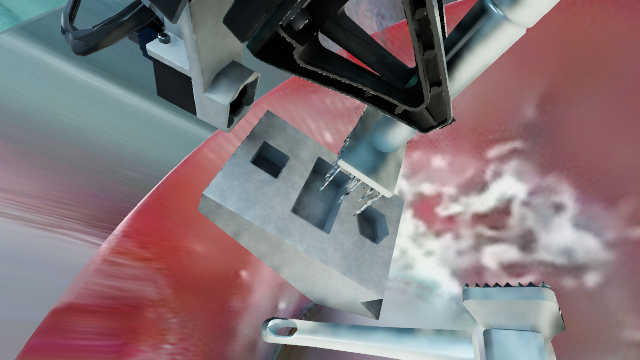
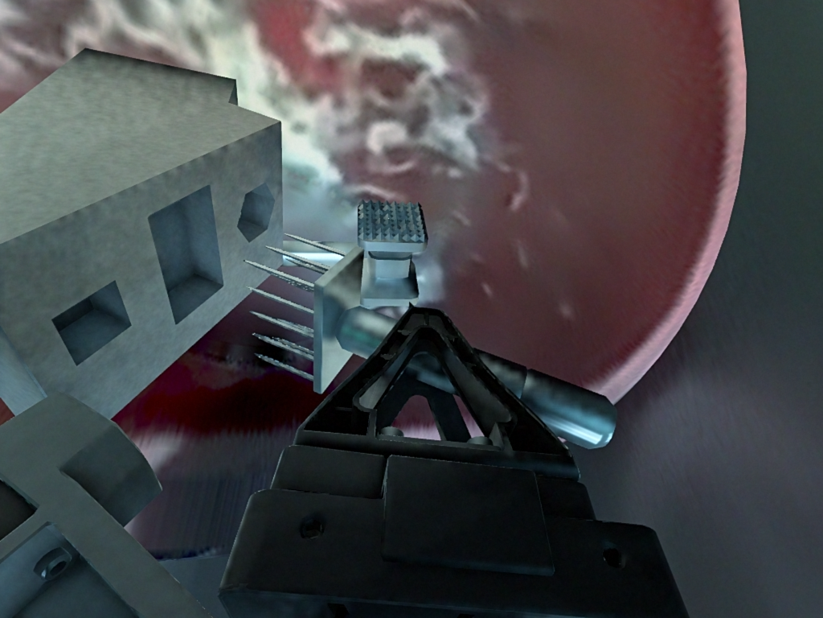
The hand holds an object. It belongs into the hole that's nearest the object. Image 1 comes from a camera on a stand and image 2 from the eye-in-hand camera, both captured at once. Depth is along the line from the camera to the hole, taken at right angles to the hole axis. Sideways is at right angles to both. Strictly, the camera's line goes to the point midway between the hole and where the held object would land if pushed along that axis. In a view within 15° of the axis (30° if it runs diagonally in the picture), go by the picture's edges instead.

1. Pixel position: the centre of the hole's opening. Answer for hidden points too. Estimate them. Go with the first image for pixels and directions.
(323, 192)
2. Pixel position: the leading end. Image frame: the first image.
(347, 176)
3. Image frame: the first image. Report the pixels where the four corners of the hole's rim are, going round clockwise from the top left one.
(318, 156), (351, 177), (329, 235), (290, 211)
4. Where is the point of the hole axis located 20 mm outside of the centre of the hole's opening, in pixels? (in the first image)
(337, 180)
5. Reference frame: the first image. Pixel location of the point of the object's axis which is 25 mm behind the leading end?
(370, 152)
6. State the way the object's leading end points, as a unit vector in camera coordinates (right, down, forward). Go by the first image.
[-0.42, 0.51, 0.75]
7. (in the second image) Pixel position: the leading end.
(269, 295)
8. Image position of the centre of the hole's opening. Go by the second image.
(192, 257)
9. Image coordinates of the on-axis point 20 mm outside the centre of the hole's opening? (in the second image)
(234, 274)
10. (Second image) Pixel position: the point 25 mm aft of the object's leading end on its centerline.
(322, 316)
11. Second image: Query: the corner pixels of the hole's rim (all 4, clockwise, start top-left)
(147, 216), (209, 183), (224, 286), (175, 325)
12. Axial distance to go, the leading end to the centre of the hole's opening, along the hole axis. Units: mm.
35.0 mm
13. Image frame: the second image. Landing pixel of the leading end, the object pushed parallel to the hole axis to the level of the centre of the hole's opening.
(195, 265)
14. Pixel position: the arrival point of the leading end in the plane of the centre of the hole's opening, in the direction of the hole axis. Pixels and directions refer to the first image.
(322, 198)
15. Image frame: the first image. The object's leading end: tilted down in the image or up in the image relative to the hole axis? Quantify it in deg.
4° down
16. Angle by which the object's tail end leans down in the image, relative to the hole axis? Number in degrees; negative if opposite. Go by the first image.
-4
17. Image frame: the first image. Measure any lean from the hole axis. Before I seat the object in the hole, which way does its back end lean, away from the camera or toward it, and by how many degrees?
Away from the camera, by 3 degrees.
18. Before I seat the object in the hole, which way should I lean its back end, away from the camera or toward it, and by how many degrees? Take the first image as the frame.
Toward the camera, by 3 degrees.
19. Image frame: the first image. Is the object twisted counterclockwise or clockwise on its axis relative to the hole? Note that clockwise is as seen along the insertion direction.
Clockwise
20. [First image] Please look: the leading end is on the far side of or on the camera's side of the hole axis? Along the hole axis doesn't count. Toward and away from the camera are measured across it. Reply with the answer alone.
Camera's side
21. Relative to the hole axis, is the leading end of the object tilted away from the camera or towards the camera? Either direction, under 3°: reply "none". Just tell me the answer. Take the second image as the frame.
Away
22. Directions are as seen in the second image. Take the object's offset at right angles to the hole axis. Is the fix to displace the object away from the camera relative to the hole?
No
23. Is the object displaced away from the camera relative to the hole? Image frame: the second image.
Yes
